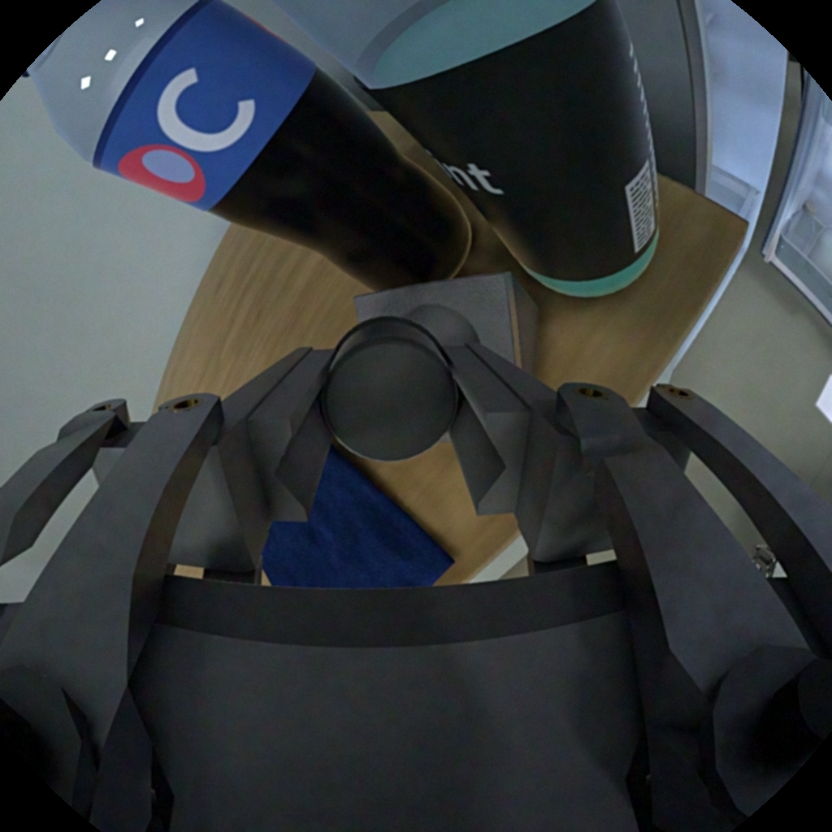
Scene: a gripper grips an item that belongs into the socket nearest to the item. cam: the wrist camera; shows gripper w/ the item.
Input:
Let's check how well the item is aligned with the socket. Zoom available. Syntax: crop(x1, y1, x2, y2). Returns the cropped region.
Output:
crop(280, 240, 520, 480)
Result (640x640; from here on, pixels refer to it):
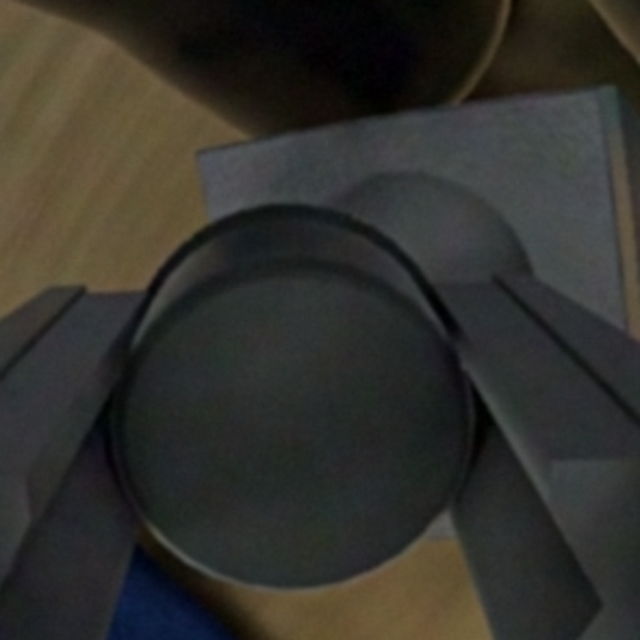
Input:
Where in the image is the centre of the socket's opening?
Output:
(405, 302)
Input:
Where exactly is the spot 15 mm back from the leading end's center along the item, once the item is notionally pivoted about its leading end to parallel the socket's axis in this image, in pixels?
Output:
(234, 402)
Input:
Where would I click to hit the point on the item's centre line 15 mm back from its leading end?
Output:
(291, 403)
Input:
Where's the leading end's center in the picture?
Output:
(289, 360)
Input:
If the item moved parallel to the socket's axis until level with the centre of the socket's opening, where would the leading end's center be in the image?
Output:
(371, 298)
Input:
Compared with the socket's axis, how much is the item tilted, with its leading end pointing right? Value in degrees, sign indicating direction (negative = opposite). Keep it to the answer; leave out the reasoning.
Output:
-23
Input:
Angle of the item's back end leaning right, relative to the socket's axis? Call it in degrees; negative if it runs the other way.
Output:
23
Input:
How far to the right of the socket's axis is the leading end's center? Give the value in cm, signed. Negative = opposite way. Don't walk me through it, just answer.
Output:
-0.5
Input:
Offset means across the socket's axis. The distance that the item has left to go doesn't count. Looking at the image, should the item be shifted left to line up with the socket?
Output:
No
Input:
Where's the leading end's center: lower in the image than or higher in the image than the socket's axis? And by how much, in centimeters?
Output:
0.0 cm
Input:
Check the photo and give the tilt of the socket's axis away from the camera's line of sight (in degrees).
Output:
21
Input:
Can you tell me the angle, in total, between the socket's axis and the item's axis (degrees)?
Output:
23
